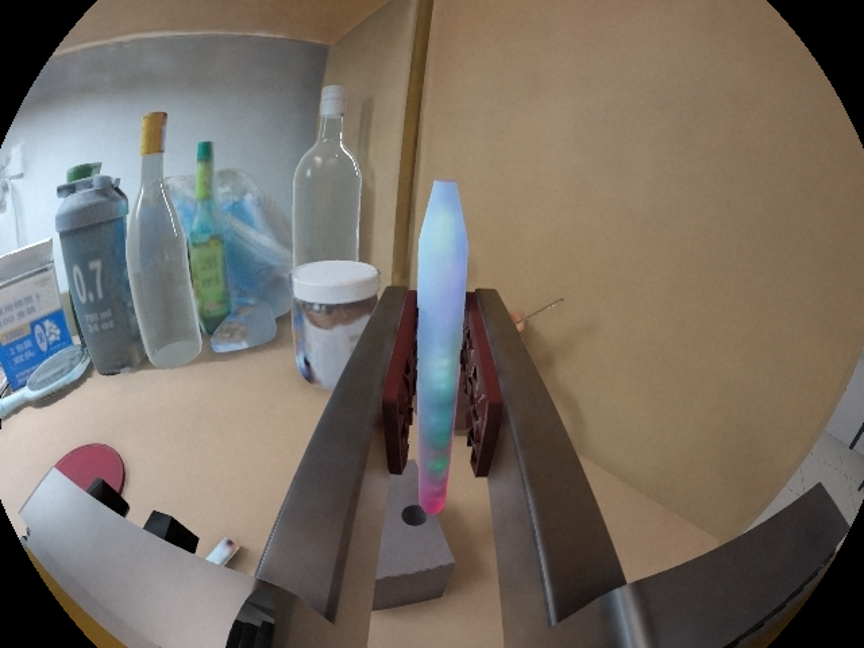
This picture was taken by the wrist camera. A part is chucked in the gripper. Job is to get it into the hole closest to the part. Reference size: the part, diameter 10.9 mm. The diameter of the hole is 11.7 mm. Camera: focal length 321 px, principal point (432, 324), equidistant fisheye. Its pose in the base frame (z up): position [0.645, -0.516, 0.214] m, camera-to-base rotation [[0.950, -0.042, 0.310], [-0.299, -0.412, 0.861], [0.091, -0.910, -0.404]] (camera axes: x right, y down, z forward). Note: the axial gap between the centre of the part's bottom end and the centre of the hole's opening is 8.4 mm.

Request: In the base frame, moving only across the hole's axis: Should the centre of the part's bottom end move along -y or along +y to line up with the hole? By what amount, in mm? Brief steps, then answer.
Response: Move right ≈ -7.1 mm, along [0.92, -0.39, 0.00]
Move to the far side ≈ -0.5 mm, along [0.39, 0.92, 0.00]
y: -7.1 × -0.39 + -0.5 × 0.92 = 2.3 mm
=> 2.3 mm +y

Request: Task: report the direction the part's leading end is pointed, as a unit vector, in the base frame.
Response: [0.11, 0.12, -0.99]

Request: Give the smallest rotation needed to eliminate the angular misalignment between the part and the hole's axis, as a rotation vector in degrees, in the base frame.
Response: [-7, 6, 0]

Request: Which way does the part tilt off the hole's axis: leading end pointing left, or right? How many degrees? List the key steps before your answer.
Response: Leading end at (432, 506)
50 mm back along its center line: (435, 440)
If it were straight, that would be at (445, 424)
The difference has a component of 8.9 px left
At about 3.1 px/mm, that's 8.9 / 3.1 = 2.9 mm
Its upper end leans asin(2.9 / 50) = 3° that way, so its leading end points right
=> 3° right

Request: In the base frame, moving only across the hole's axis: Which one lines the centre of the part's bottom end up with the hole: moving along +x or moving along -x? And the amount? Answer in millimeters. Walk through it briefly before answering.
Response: Move right ≈ -7.1 mm, along [0.92, -0.39, 0.00]
Move to the far side ≈ -0.5 mm, along [0.39, 0.92, 0.00]
x: -7.1 × 0.92 + -0.5 × 0.39 = -6.7 mm
=> 6.7 mm -x

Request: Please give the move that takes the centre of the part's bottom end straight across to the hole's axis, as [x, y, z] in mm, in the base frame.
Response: [-6.8, 2.4, 0.0]

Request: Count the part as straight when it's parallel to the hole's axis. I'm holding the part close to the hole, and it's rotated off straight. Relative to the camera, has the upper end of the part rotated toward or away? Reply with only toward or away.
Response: toward

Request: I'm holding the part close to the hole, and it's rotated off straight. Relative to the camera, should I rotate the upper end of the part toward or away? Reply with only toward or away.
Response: away
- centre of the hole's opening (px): (414, 515)
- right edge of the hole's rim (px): (427, 517)
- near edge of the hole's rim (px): (412, 526)
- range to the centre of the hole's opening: 15.3 cm
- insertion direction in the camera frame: [-0.09, 0.91, 0.40]
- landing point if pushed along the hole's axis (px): (430, 516)
